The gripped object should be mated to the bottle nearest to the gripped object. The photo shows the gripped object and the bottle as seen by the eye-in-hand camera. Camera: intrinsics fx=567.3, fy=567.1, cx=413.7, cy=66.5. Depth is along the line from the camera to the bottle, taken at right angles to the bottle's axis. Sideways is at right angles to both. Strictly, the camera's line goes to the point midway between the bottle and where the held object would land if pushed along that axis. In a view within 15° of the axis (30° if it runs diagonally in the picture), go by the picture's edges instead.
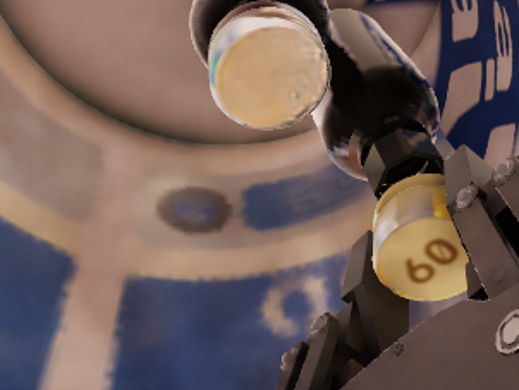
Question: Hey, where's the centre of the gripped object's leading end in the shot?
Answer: [428, 216]
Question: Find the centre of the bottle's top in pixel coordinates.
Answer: [414, 186]
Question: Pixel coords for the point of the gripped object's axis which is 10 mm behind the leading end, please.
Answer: [429, 242]
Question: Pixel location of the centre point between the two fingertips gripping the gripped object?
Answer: [425, 214]
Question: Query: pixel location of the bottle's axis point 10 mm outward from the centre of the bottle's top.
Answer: [425, 207]
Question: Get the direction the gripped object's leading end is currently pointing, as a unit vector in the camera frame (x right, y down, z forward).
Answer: [-0.01, -0.38, 0.93]
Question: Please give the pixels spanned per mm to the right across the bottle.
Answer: 3.6
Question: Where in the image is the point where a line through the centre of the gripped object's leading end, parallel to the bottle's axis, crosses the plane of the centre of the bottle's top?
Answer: [411, 186]
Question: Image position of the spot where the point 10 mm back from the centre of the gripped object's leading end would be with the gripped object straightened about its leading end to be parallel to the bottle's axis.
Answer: [442, 241]
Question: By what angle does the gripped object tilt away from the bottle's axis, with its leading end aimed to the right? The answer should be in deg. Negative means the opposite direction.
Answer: 16
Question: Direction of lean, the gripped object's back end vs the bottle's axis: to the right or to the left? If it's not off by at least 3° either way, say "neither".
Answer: left
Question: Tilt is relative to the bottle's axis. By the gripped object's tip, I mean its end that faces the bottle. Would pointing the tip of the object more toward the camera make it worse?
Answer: No
